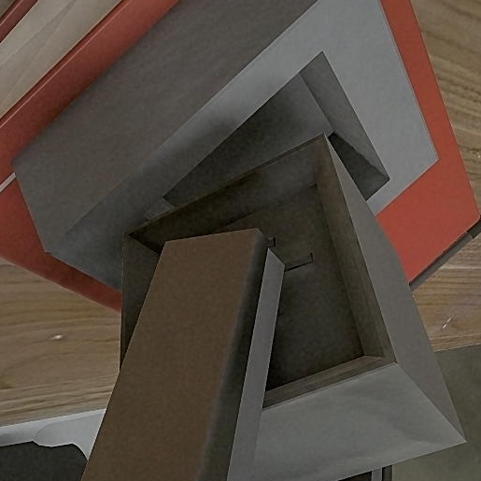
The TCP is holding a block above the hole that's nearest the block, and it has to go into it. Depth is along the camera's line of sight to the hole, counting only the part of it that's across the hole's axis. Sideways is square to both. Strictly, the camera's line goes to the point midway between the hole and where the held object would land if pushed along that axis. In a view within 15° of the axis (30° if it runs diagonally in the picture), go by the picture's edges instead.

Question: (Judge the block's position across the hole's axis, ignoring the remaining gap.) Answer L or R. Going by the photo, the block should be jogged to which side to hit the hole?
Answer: R

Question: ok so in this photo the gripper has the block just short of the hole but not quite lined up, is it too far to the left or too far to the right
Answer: too far to the left

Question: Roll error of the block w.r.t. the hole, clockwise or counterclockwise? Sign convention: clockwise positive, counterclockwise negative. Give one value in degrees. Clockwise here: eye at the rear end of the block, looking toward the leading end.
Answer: 1

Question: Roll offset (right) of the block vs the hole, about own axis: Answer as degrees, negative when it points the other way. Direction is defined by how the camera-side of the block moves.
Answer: 1

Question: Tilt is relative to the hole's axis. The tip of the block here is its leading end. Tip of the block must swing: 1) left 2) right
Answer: 1
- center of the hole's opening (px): [284, 194]
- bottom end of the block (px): [272, 244]
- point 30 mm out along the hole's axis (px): [345, 260]
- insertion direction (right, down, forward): [-0.50, -0.61, 0.61]
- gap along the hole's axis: 0.0139 m
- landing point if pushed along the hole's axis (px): [247, 213]
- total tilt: 22°
